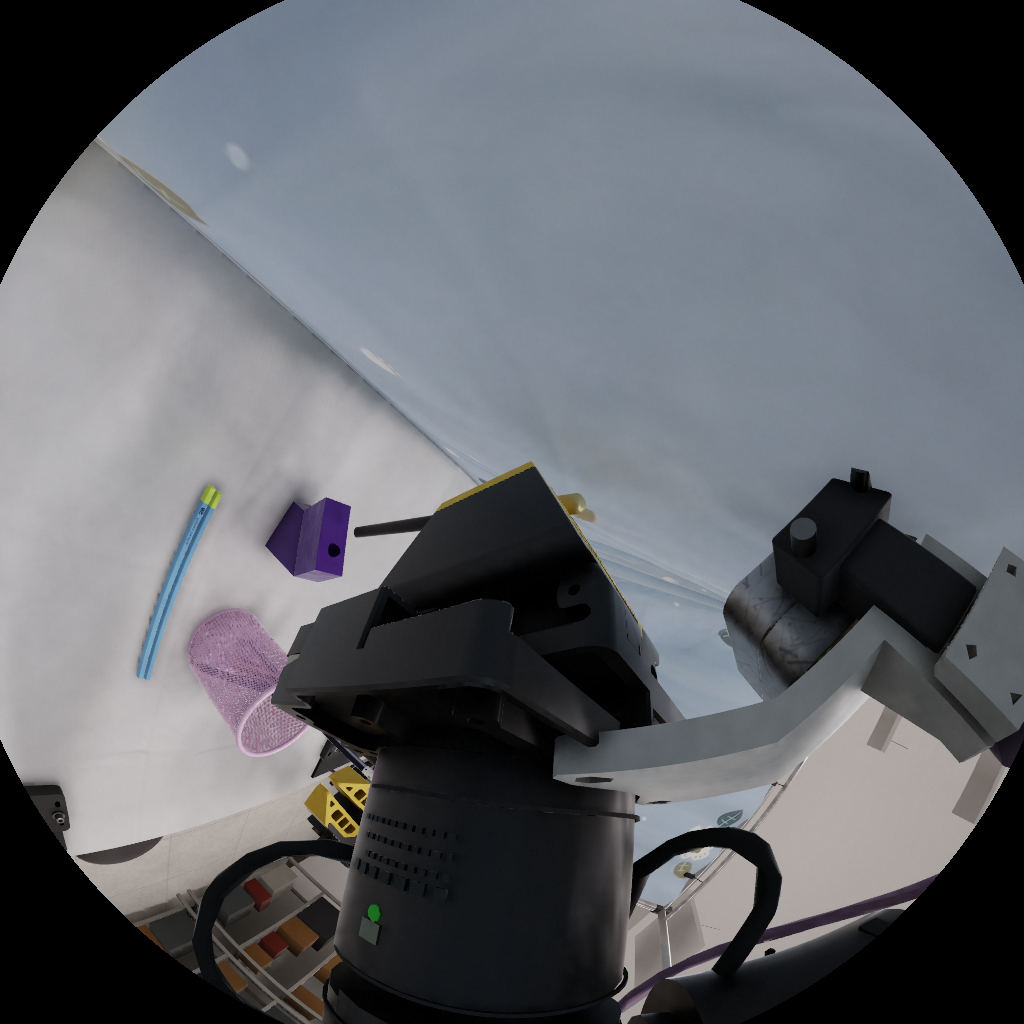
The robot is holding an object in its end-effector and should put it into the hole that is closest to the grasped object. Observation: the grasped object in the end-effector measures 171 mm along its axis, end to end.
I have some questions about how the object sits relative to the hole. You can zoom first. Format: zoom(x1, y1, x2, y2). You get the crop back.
zoom(300, 490, 400, 590)
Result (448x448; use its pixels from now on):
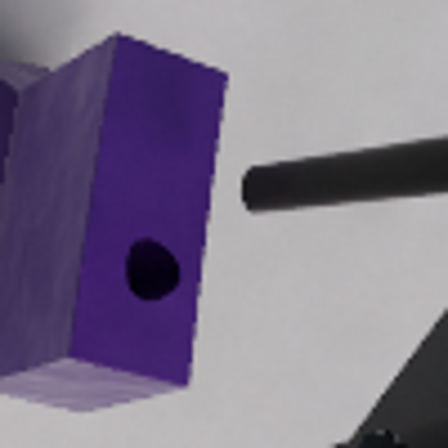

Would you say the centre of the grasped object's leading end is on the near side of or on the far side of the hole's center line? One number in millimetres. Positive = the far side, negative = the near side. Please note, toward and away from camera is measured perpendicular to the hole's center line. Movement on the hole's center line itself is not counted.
10

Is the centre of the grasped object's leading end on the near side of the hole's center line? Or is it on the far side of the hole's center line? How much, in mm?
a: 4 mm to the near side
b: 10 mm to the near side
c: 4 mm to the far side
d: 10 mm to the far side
d

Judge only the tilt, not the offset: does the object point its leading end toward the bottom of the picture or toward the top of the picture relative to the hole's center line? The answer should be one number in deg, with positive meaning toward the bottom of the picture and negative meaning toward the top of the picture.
-6.0

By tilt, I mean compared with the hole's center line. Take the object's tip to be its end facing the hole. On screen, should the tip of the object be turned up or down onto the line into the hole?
down

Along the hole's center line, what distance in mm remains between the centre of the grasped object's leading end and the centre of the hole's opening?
23 mm

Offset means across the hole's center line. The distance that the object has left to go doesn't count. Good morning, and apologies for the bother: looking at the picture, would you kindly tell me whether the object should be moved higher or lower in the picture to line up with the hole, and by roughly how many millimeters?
Lower, by 5 mm

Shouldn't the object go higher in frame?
No

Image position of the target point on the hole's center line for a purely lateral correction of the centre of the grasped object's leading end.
[223, 244]

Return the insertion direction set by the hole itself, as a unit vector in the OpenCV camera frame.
[-0.80, 0.24, 0.55]

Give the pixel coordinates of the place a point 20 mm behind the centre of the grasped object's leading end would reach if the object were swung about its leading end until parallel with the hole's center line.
[334, 161]

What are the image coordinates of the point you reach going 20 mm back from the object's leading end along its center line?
[320, 182]

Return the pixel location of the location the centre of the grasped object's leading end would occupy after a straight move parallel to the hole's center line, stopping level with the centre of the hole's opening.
[187, 219]

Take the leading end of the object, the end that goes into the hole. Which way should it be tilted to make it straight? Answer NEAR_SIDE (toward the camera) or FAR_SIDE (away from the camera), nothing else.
NEAR_SIDE

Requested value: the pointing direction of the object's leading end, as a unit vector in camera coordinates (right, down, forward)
[-0.74, 0.10, 0.67]

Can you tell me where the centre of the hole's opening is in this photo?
[152, 270]
